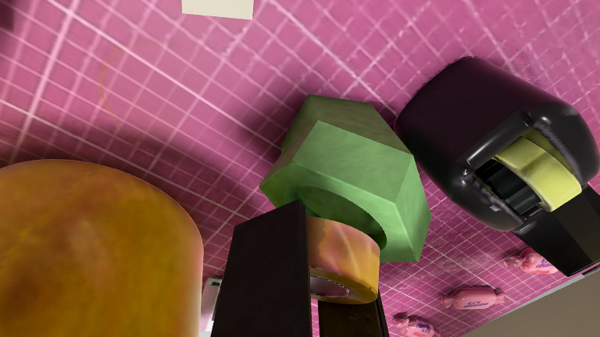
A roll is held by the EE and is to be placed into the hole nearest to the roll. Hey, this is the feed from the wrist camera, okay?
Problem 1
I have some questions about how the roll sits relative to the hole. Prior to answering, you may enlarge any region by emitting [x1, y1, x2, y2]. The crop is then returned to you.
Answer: [240, 117, 460, 337]
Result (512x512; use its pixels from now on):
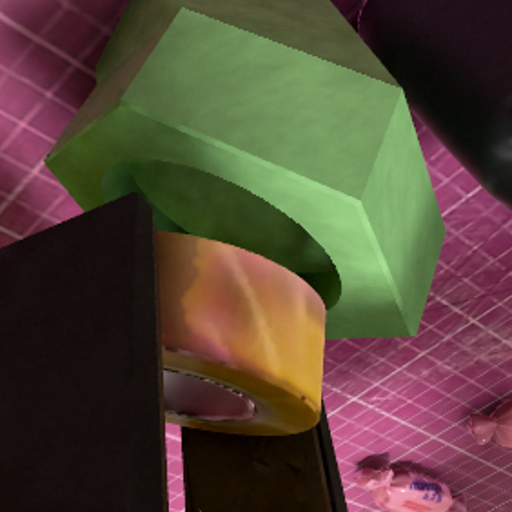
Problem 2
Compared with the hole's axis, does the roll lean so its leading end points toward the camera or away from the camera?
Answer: away
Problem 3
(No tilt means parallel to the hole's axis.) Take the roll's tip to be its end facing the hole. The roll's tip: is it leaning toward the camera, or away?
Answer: away
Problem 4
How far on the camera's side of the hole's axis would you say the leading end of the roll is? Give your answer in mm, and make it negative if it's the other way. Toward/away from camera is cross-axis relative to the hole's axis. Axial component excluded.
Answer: +4.5
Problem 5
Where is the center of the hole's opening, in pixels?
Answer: (213, 243)
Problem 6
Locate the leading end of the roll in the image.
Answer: (184, 292)
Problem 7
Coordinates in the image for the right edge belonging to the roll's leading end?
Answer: (318, 326)
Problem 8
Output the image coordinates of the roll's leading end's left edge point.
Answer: (52, 259)
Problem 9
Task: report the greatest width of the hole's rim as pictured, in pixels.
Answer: 266 px
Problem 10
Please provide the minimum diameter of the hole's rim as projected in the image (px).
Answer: 108 px
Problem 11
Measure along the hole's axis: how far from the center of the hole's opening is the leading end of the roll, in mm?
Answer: 12.2 mm
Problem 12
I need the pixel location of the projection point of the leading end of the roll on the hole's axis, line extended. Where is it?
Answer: (183, 302)
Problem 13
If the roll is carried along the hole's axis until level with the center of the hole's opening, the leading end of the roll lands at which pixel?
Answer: (214, 232)
